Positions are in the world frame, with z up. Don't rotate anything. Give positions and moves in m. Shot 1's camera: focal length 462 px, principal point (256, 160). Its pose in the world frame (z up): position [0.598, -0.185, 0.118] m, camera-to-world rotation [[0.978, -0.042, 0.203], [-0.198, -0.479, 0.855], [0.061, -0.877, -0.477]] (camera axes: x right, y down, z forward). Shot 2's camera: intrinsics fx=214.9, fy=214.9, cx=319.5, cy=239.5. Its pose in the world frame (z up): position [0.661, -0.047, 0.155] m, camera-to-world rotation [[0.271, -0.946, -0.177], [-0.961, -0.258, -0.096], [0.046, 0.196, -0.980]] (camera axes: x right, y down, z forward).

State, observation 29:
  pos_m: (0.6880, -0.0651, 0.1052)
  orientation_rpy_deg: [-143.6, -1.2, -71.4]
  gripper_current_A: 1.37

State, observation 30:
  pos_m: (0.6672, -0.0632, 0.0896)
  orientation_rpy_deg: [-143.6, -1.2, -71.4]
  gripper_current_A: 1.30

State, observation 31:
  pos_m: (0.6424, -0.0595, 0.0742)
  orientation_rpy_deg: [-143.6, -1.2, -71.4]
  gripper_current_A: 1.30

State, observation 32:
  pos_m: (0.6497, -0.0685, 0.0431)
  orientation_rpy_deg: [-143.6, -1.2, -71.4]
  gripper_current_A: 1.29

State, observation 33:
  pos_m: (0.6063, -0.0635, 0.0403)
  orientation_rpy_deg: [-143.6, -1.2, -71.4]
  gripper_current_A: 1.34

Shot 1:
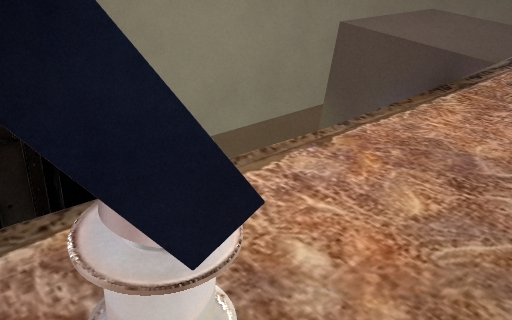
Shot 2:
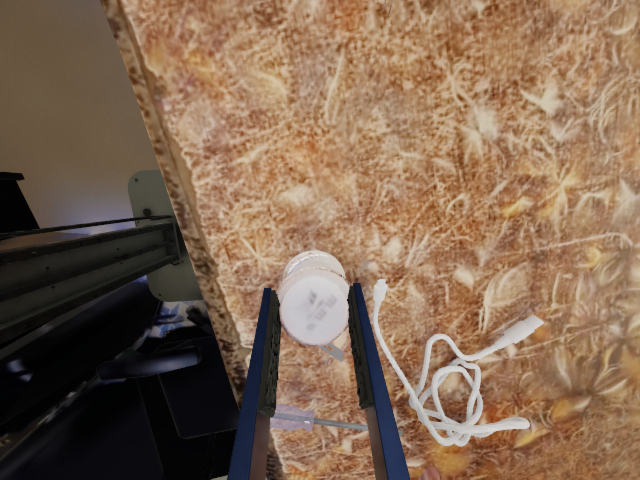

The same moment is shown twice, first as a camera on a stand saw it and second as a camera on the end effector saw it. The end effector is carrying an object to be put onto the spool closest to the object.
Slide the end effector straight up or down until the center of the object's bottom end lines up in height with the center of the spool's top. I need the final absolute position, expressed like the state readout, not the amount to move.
(0.6063, -0.0635, 0.0353)

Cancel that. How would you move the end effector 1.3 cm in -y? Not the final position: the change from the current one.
(0.0000, -0.0130, 0.0000)
